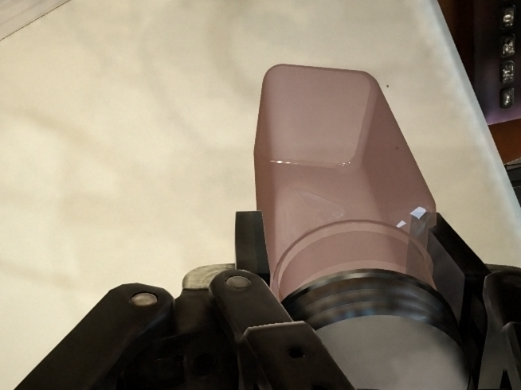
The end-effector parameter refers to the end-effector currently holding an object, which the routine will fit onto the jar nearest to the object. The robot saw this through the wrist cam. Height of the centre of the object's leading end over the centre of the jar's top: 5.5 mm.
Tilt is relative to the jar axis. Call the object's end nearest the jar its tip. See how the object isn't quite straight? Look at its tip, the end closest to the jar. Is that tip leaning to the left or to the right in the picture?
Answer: Left
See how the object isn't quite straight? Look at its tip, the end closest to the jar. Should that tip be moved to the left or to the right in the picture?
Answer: Right
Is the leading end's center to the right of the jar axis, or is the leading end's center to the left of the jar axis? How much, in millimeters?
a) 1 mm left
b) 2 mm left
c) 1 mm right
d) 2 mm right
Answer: b
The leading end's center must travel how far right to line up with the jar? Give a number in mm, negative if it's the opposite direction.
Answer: 2
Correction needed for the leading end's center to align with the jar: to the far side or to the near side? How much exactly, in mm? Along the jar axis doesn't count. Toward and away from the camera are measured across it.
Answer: 0 mm
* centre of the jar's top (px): (362, 322)
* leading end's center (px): (357, 343)
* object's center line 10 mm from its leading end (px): (365, 378)
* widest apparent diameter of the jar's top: 162 px
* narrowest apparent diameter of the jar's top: 115 px
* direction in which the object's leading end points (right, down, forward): [0.03, -0.51, 0.86]
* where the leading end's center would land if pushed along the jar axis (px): (354, 325)
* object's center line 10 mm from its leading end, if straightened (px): (363, 379)
